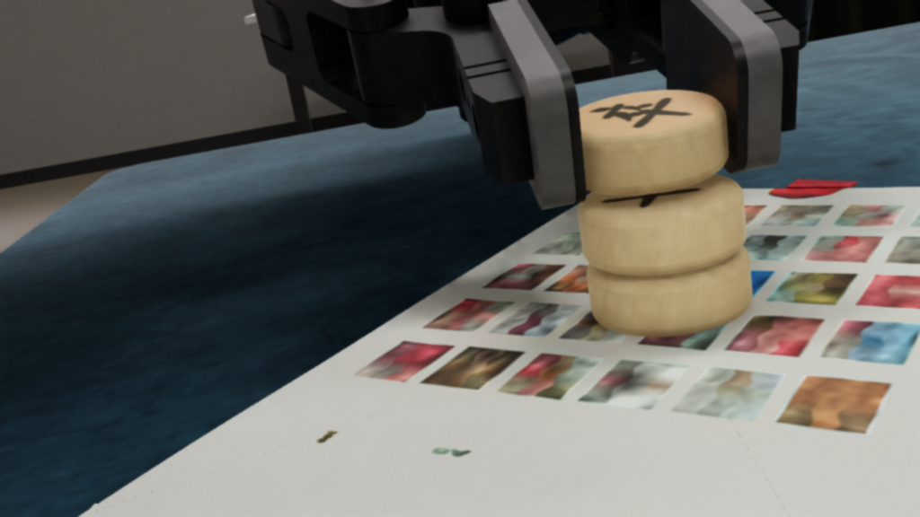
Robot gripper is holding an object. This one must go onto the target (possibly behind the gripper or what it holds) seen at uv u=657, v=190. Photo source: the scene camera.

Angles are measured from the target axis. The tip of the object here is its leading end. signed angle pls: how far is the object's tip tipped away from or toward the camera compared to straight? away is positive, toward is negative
+5.6°

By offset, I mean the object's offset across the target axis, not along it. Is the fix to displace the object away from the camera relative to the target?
No

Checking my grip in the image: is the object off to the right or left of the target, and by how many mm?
Left, 1.2 mm

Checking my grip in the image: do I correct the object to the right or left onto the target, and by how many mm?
Right, 1.2 mm

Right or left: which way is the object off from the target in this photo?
It's off to the left.
